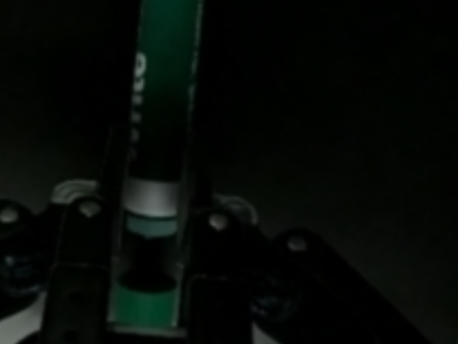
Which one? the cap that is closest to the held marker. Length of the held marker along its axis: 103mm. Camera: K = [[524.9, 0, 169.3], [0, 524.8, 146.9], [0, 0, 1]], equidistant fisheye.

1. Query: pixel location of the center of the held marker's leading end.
(149, 238)
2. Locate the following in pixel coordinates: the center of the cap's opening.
(147, 281)
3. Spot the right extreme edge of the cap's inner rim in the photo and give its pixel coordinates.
(173, 283)
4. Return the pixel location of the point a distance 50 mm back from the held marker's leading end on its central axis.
(164, 83)
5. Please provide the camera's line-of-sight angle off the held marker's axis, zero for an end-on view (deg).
72 degrees
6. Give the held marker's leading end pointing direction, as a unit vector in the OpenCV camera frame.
[-0.10, 0.98, 0.14]
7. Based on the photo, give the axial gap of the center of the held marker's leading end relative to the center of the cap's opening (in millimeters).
15.4 mm
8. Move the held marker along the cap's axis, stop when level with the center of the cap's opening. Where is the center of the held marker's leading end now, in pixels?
(146, 282)
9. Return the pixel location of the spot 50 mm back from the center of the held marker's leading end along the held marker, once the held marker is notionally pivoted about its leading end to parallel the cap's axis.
(163, 83)
